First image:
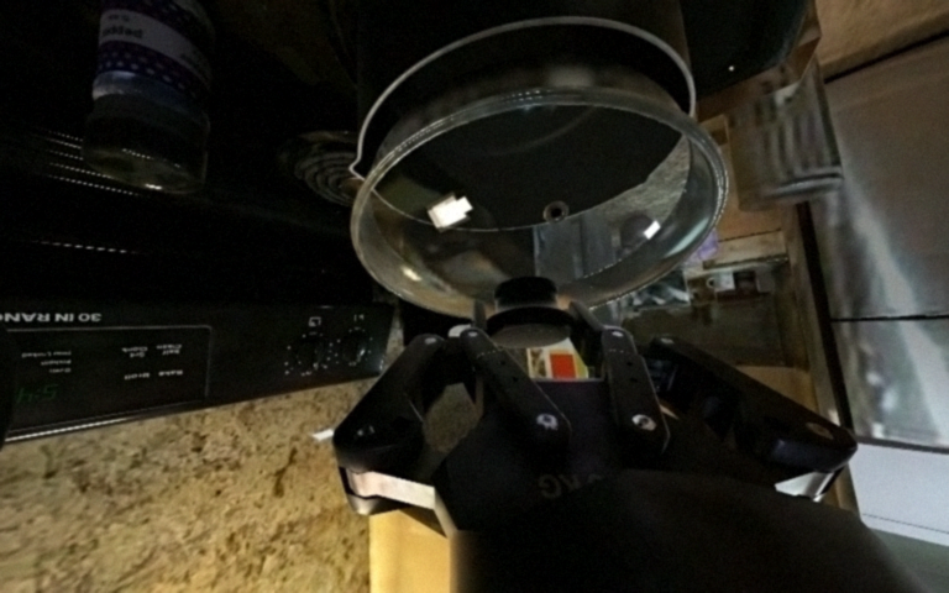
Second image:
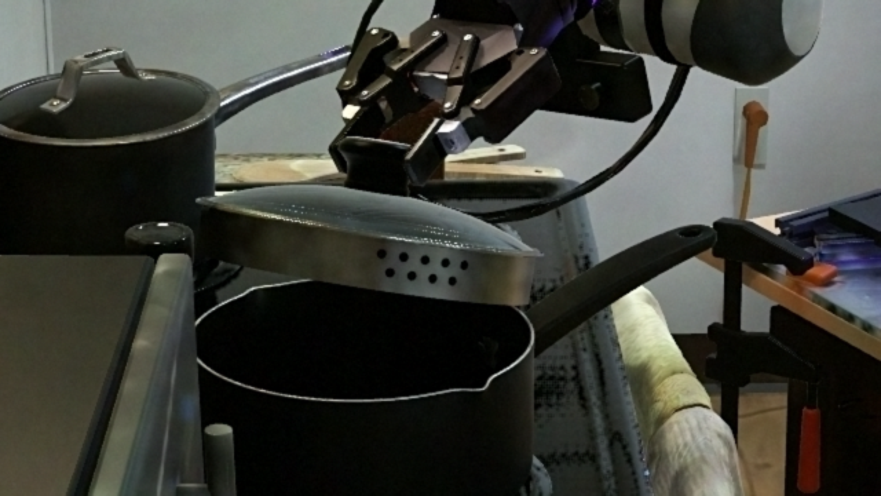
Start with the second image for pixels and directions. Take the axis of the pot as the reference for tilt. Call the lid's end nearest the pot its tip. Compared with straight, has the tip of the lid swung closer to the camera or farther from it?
closer

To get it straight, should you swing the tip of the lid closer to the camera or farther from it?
farther

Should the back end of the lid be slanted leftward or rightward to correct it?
It should be slanted leftward.

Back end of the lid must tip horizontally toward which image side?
Left
